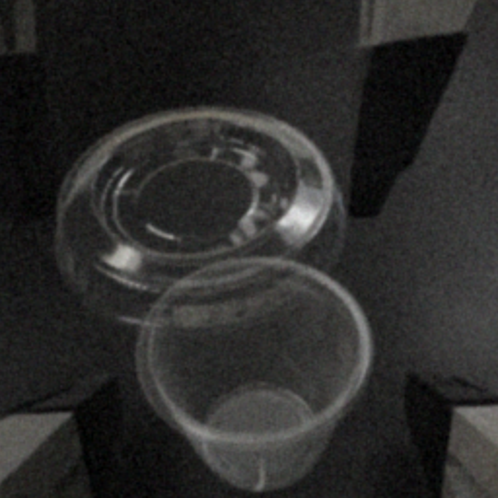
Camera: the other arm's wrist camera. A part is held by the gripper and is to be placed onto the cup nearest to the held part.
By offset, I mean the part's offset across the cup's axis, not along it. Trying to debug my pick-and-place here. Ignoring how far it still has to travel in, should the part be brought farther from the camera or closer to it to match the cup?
Closer
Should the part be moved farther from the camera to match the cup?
No
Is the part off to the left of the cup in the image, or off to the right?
It's off to the left.
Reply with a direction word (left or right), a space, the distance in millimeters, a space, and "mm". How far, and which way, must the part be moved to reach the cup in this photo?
right 7.0 mm
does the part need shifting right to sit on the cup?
yes
